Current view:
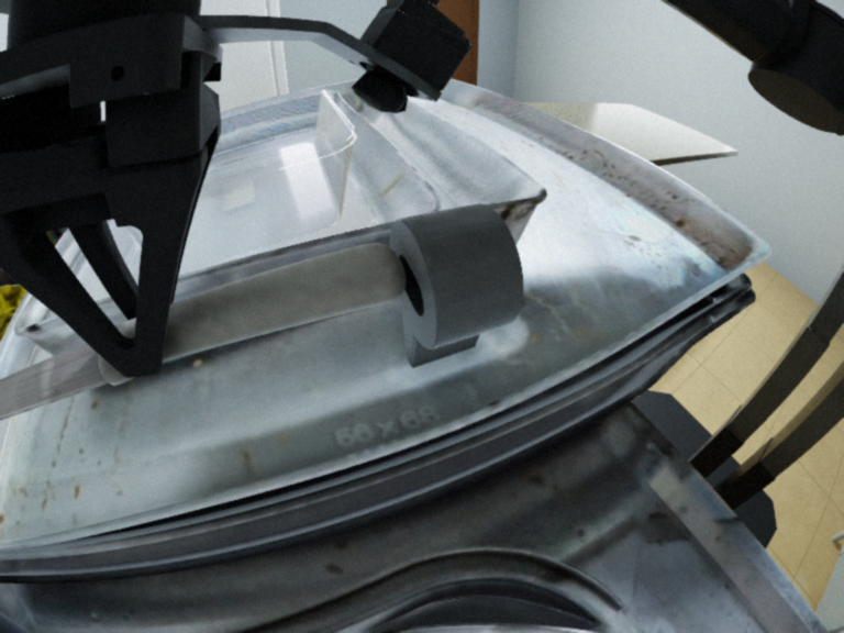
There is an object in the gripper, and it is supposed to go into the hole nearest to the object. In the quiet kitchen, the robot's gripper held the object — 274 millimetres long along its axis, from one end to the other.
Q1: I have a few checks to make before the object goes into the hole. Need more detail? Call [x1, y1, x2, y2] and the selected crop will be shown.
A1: [160, 30, 470, 340]
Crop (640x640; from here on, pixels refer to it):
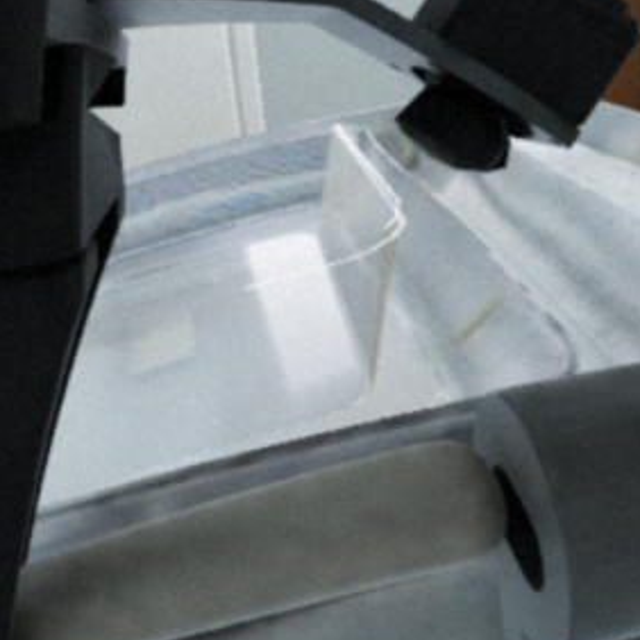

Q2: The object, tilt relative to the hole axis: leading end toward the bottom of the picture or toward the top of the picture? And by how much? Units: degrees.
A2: up, 1 deg

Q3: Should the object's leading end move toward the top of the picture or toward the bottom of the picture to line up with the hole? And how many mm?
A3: down, 7.3 mm

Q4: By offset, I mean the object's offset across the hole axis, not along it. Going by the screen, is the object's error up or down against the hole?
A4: The error is up on the screen.
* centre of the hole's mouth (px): x=516, y=527
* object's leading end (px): x=495, y=490
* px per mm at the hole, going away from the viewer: 1.4
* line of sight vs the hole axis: 75 deg
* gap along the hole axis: 2.0 mm
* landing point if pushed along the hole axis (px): x=506, y=488
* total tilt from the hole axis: 1 deg
